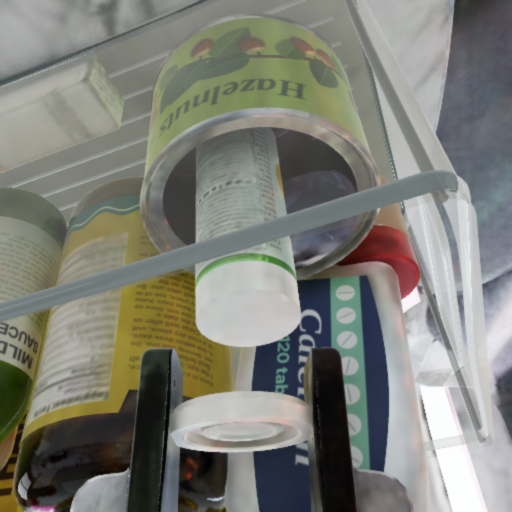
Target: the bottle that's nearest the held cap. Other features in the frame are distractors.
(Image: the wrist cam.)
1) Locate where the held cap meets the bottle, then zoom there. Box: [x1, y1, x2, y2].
[120, 160, 420, 460]
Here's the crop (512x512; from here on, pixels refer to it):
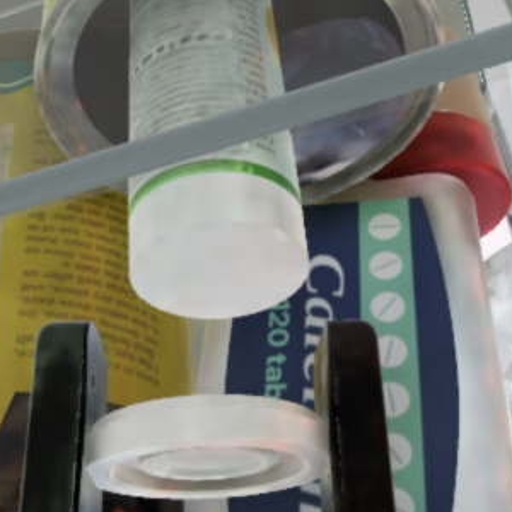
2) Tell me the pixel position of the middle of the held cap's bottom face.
(207, 428)
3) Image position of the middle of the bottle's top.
(219, 274)
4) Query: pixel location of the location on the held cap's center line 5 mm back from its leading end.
(208, 466)
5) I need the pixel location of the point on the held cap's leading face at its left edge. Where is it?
(91, 434)
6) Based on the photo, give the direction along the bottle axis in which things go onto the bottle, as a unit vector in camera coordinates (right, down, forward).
[-0.06, -0.77, 0.64]
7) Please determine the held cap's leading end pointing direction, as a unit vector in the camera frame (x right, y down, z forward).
[-0.04, -0.85, 0.52]
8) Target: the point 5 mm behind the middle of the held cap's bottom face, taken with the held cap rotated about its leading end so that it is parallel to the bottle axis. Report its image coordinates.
(209, 464)
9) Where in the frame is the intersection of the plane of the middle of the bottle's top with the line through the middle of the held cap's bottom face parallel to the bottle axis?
(199, 257)
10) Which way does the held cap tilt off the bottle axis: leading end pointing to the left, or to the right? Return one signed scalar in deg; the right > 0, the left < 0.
+1
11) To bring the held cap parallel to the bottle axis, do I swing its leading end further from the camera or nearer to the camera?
further
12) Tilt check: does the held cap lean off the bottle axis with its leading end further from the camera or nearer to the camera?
nearer
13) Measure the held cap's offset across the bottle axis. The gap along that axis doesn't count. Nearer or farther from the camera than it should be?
nearer
